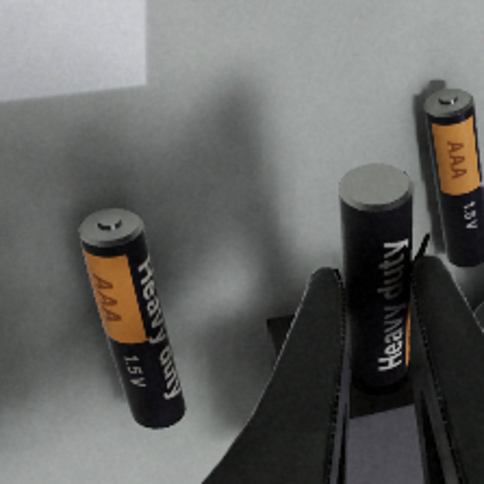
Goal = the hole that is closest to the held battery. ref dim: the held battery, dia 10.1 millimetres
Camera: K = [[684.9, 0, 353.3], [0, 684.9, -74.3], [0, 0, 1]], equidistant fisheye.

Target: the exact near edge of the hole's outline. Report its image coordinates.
(378, 395)
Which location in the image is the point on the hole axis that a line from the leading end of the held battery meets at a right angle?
(379, 369)
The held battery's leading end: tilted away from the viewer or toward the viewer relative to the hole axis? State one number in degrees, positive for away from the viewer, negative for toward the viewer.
+9
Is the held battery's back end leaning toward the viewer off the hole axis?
Yes
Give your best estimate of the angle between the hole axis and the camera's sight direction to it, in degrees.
43°
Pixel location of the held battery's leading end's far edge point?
(379, 346)
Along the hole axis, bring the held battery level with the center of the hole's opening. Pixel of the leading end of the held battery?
(379, 372)
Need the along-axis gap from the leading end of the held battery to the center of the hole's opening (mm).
1.3 mm
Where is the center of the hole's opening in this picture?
(379, 373)
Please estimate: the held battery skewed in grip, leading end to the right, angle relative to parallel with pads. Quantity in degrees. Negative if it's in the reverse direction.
0
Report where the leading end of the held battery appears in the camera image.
(379, 368)
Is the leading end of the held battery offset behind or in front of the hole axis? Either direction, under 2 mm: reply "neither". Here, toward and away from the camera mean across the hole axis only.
neither
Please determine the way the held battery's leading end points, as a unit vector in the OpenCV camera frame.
[0.03, 0.95, 0.32]
